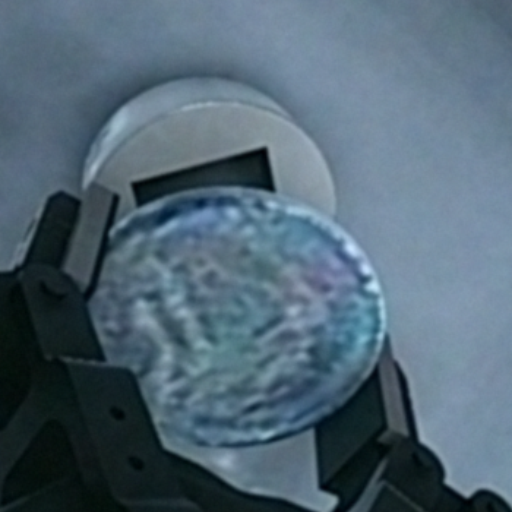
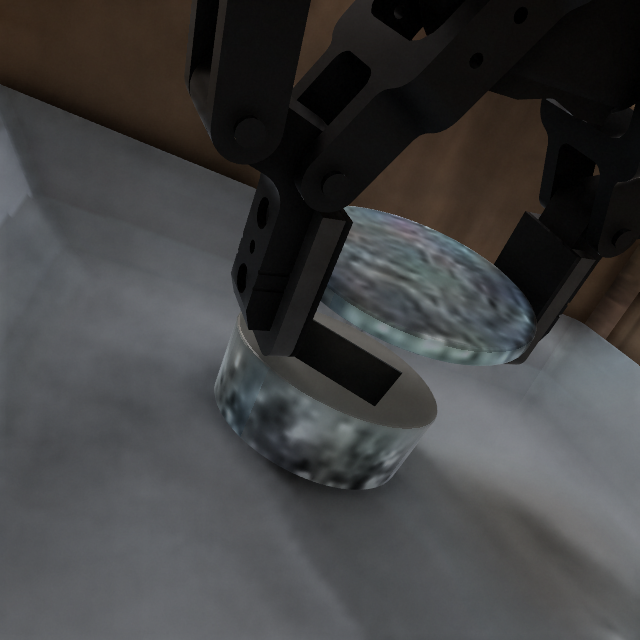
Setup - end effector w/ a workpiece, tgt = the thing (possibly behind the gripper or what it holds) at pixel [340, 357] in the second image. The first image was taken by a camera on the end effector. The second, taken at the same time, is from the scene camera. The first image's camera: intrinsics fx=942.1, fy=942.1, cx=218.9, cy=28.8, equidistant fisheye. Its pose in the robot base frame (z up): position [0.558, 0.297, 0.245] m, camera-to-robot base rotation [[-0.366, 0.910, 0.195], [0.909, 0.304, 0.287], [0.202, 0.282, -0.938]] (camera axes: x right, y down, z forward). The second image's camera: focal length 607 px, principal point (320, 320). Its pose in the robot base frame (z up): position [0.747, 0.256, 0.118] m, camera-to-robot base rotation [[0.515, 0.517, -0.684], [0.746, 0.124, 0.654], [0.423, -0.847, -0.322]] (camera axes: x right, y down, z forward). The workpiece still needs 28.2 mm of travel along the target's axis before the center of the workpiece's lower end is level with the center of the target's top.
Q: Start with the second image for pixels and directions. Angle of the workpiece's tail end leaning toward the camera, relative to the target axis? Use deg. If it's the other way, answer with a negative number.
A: 12.1
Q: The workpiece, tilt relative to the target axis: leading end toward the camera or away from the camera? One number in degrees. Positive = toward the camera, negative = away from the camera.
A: -12.1
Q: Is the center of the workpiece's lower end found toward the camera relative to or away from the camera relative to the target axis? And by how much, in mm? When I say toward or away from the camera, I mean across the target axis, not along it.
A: toward, 5.3 mm
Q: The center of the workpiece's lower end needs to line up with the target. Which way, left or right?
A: left
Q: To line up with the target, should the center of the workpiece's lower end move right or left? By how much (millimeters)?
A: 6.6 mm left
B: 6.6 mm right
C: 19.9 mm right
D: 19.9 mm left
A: A
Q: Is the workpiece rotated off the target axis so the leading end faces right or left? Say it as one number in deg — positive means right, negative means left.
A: 2.9
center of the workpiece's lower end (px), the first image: (226, 322)
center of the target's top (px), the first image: (213, 224)
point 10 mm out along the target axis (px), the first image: (222, 245)
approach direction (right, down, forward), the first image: [-0.20, -0.28, 0.94]
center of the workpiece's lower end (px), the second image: (408, 283)
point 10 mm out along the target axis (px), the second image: (356, 327)
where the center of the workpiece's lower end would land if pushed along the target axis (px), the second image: (358, 375)
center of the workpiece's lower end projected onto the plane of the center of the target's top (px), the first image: (201, 255)
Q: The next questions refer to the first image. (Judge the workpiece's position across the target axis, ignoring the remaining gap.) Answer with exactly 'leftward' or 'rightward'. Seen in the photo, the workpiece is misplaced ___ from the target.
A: leftward
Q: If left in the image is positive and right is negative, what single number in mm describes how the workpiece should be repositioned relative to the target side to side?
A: -5.2 mm
